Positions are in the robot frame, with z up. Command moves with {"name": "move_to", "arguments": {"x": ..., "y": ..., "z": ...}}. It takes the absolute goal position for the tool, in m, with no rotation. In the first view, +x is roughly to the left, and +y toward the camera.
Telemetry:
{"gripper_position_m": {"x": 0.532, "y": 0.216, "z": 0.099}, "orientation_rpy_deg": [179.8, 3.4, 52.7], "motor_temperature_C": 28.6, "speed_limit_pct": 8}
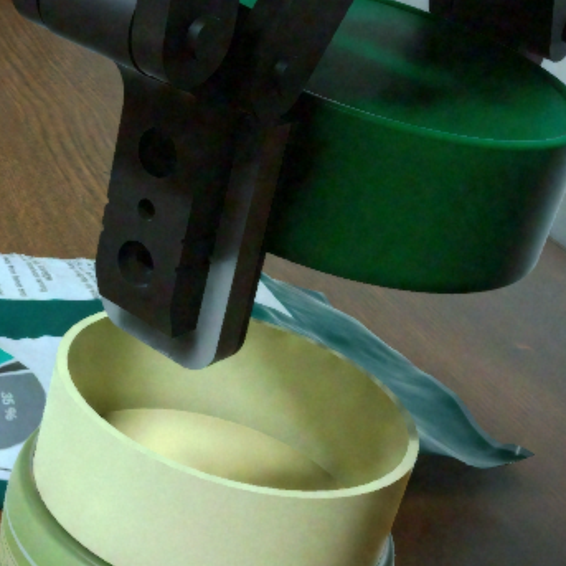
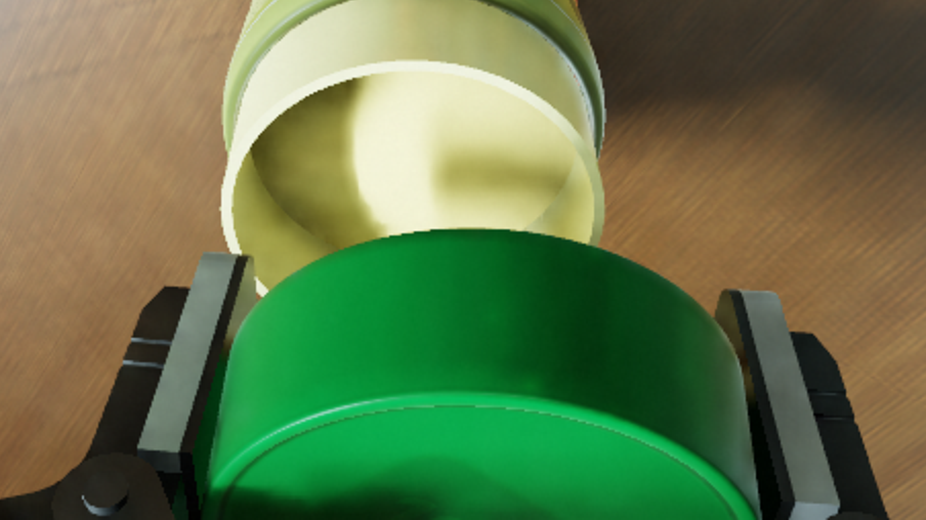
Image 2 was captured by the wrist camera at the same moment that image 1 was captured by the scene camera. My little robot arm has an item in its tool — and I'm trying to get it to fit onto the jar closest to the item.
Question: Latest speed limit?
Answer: 8%

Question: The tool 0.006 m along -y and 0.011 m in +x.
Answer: {"name": "move_to", "arguments": {"x": 0.543, "y": 0.210, "z": 0.099}}
